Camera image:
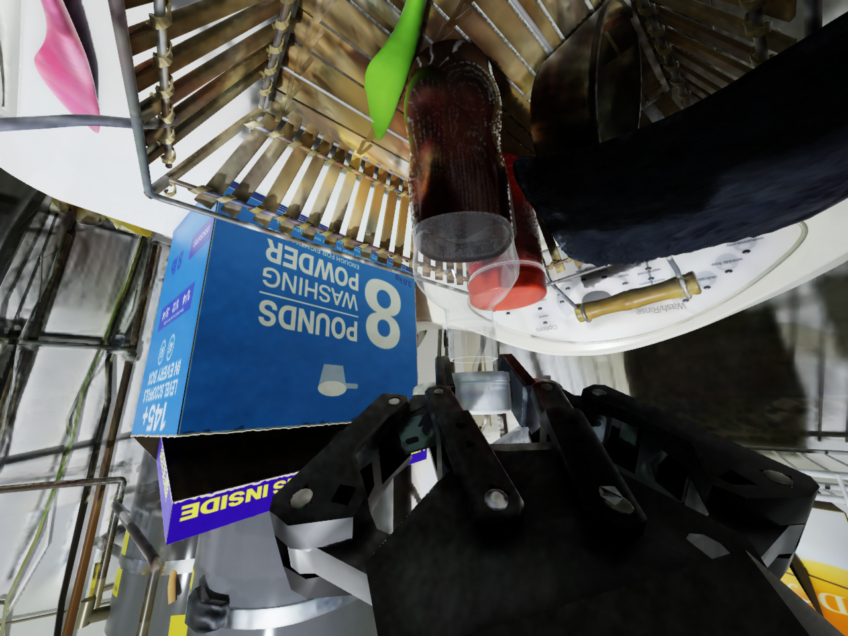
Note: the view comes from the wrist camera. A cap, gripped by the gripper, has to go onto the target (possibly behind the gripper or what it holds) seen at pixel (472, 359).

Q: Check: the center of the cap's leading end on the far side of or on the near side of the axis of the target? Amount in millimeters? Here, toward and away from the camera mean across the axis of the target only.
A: Hard to tell from this view: probably between 9.0 mm to the near side and 8.0 mm to the far side. A closer look or another angle would help.

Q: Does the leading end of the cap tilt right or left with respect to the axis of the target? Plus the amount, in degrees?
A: 0°

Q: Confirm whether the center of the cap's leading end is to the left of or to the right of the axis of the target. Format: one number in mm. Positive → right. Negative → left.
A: 2.4

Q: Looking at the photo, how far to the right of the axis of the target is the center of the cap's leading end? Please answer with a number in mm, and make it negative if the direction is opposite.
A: 2.4
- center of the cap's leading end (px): [478, 373]
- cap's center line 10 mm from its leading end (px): [479, 393]
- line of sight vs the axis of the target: 82°
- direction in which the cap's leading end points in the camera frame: [-0.02, -0.97, 0.26]
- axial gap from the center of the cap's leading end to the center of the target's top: 7.6 mm
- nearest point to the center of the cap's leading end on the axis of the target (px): [473, 374]
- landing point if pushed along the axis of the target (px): [477, 358]
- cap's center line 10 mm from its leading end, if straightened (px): [479, 393]
